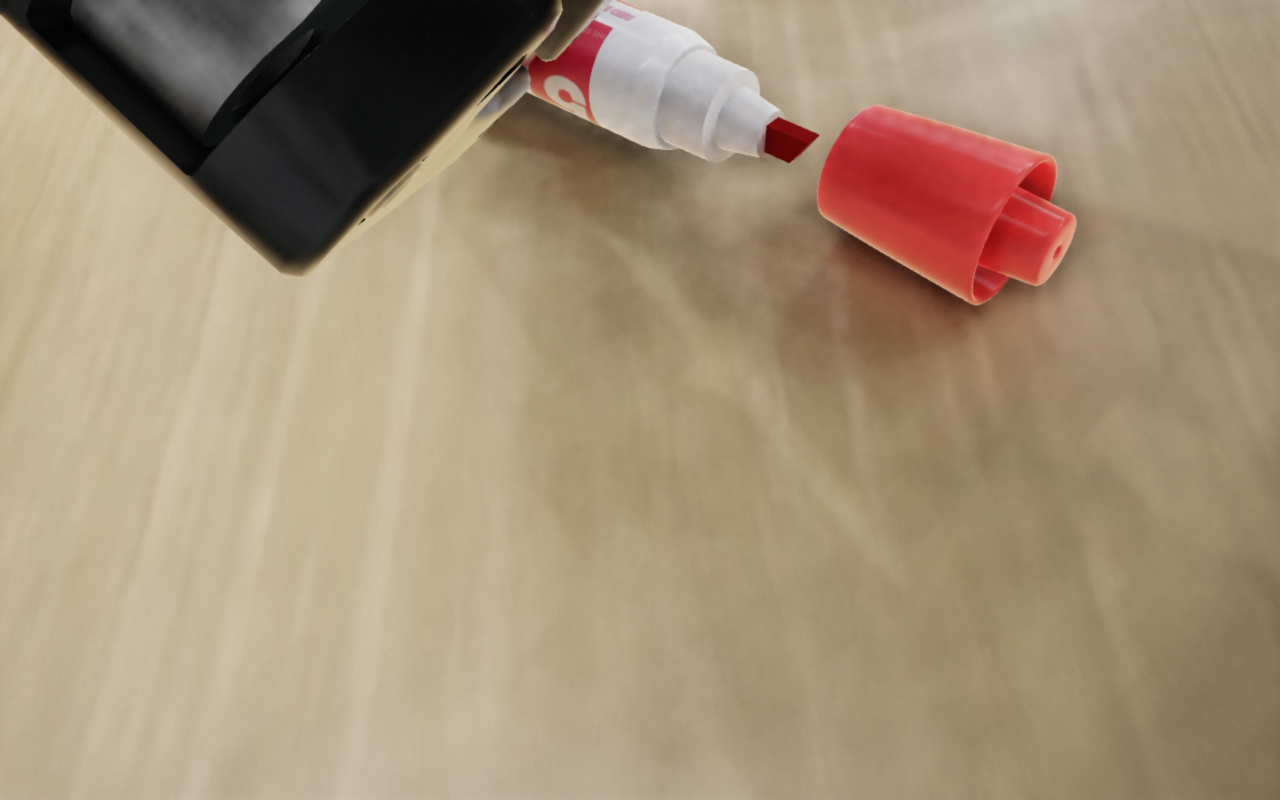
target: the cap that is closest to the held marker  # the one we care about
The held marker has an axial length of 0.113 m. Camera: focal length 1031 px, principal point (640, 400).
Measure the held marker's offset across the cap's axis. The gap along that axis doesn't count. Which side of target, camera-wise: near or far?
Near.
